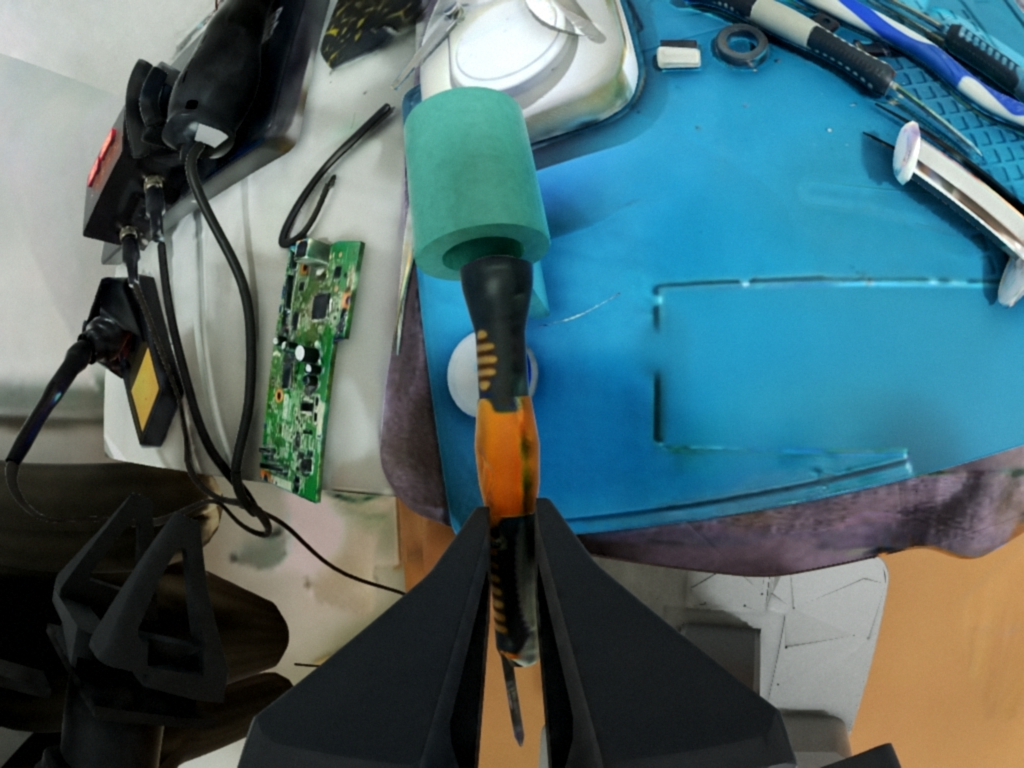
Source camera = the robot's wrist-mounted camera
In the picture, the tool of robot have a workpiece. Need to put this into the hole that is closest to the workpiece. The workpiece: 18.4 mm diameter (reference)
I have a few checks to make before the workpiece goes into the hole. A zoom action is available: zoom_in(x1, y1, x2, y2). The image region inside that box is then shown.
zoom_in(330, 180, 690, 540)
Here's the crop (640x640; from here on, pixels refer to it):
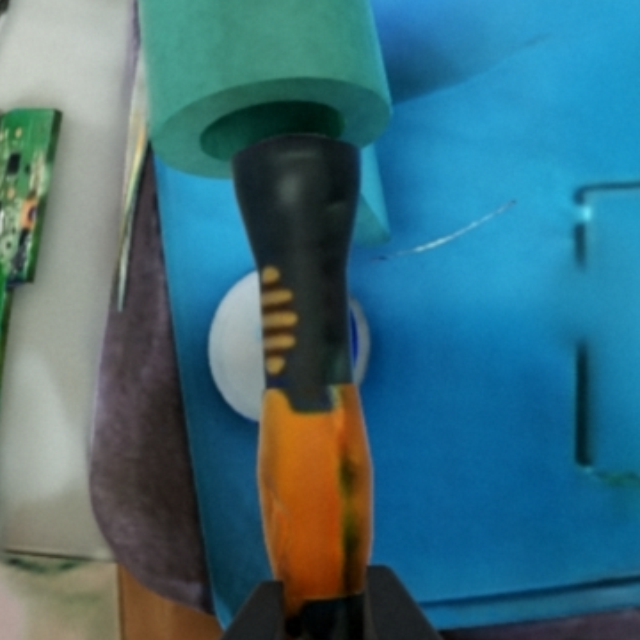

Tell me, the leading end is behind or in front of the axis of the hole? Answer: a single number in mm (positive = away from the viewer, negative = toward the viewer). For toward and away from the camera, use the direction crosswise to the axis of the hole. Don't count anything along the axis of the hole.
-1.5

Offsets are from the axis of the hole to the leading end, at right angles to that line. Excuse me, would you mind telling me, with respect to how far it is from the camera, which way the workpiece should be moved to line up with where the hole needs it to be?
Farther from the camera

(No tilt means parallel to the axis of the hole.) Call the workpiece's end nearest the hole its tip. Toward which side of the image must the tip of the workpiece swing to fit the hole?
Left

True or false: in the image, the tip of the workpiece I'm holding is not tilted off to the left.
True

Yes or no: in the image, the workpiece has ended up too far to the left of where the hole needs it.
No

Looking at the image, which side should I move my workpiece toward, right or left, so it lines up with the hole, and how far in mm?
Left, 2.9 mm

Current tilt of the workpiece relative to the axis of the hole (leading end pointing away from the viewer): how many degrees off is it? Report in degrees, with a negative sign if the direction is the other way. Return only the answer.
-6.4

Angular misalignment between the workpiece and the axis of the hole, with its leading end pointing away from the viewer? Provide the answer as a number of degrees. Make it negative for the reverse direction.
-6.4
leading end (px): (295, 144)
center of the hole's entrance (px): (272, 134)
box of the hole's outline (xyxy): [198, 100, 346, 164]
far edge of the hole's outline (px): (277, 161)
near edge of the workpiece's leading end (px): (292, 126)
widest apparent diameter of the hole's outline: 150 px
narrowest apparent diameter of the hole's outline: 60 px
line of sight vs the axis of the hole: 66.0°
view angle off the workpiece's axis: 73.3°
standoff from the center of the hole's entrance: 2.7 mm
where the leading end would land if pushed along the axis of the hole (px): (292, 127)
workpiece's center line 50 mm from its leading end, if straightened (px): (352, 508)
